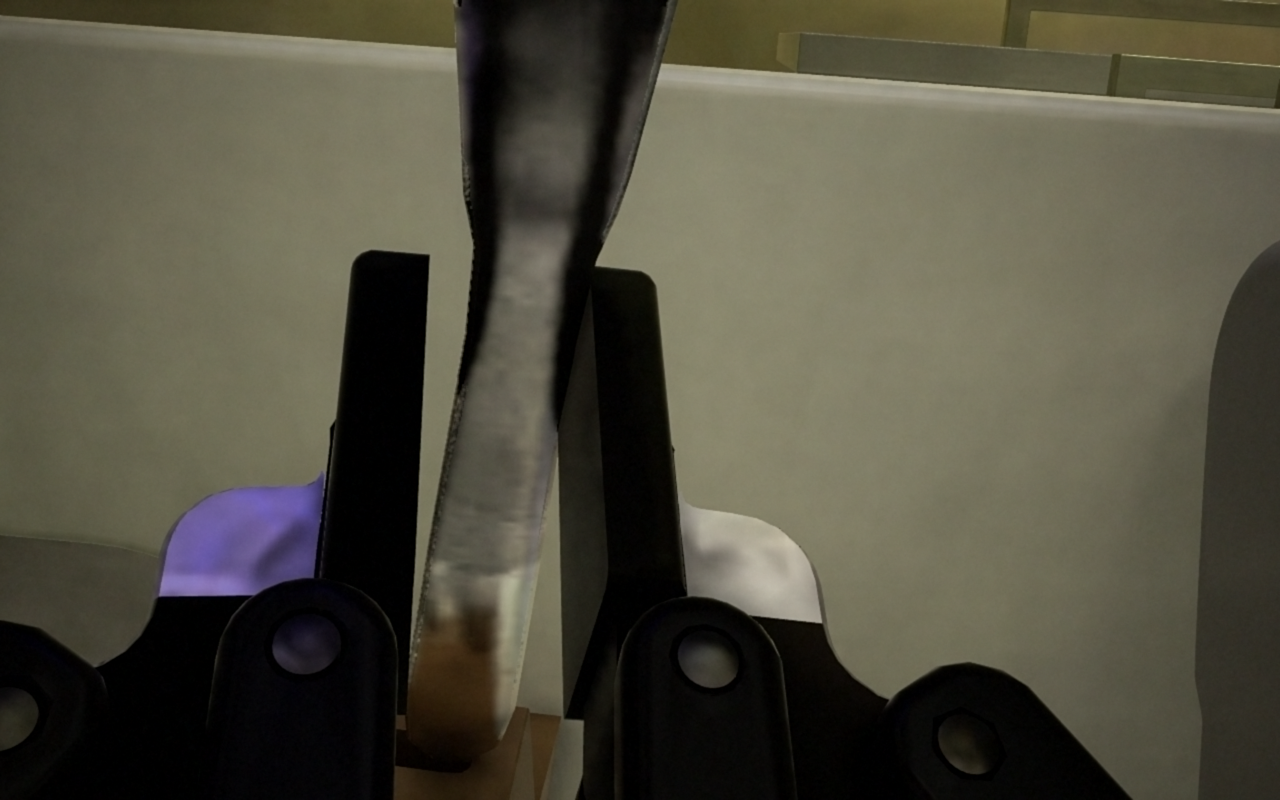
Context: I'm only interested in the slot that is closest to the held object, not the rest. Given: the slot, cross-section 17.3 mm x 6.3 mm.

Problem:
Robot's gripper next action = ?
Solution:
Tilt the held object's rear end 7 degrees left and 9 degrees away from the camera, pivoting on its leading end. Turn it 8 degrees clockwise, as seen from its rear end. Shift the held object 5 mm left and 2 mm away from the camera. Then push it straight in.
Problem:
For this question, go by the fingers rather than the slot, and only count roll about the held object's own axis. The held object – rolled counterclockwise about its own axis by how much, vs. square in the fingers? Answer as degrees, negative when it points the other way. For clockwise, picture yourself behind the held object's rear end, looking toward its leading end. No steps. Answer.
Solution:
-2
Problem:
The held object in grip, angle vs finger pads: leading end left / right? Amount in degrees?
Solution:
0 degrees
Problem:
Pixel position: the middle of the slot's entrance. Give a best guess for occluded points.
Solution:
(417,750)
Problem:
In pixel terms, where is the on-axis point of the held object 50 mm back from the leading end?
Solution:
(477,588)
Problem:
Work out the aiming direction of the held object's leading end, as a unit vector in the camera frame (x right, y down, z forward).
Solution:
[-0.17, 0.61, 0.77]
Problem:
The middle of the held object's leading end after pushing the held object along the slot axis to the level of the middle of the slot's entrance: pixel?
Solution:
(451,756)
